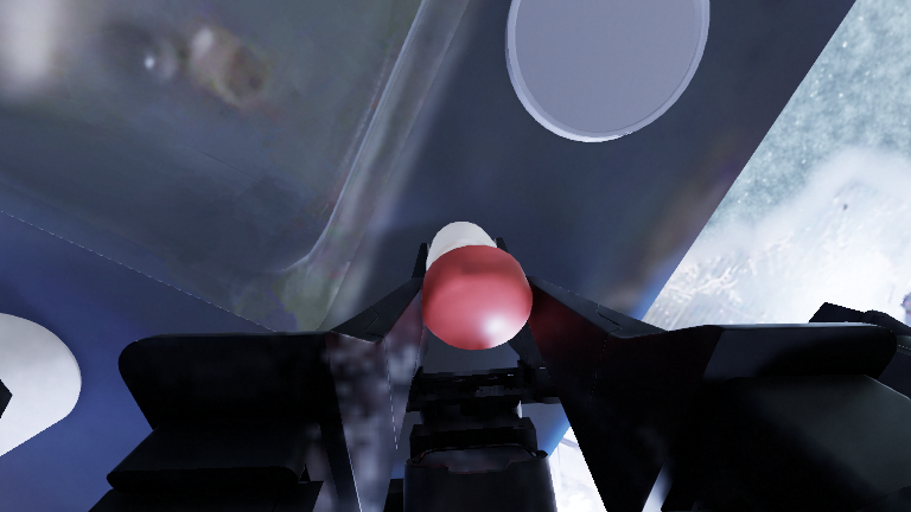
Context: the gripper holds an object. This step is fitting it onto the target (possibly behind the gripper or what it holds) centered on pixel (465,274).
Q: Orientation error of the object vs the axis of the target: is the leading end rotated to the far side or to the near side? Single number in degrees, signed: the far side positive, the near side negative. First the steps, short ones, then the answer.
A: Leading end at [473, 288]
10 mm back along its center line: [476, 305]
If it were straight, that would be at [475, 296]
The difference has a component of 9.4 px to the far side
At about 2.52 px/mm, that's 9.4 / 2.52 = 3.7 mm
Its tail end leans asin(3.7 / 10) = 22° that way, so its leading end points to the near side
Answer: -22
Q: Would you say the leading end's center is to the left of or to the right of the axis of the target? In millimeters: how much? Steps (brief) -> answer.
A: Leading end at [473, 288], target at [465, 274]
Gap along the axis ≈ 16.8 mm
Pushed straight on, it lands at [471, 277]
Its miss has a component of 4.6 px right
Scale that way ≈ 2.13 px/mm
Offset = 4.6 / 2.13 = 2.2 mm
Answer: Right, 2.2 mm
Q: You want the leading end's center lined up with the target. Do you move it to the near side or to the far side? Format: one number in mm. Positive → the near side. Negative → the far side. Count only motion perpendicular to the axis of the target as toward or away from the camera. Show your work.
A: Leading end at [473, 288], target at [465, 274]
Gap along the axis ≈ 16.8 mm
Pushed straight on, it lands at [471, 277]
Its miss has a component of 3.8 px to the far side
Scale that way ≈ 2.05 px/mm
Offset = 3.8 / 2.05 = 1.9 mm
Answer: 1.9
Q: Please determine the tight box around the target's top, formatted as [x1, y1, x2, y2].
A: [429, 238, 501, 308]
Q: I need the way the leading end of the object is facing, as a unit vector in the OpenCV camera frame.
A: [-0.04, -0.55, 0.83]
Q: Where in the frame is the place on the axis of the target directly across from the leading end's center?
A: [467, 285]
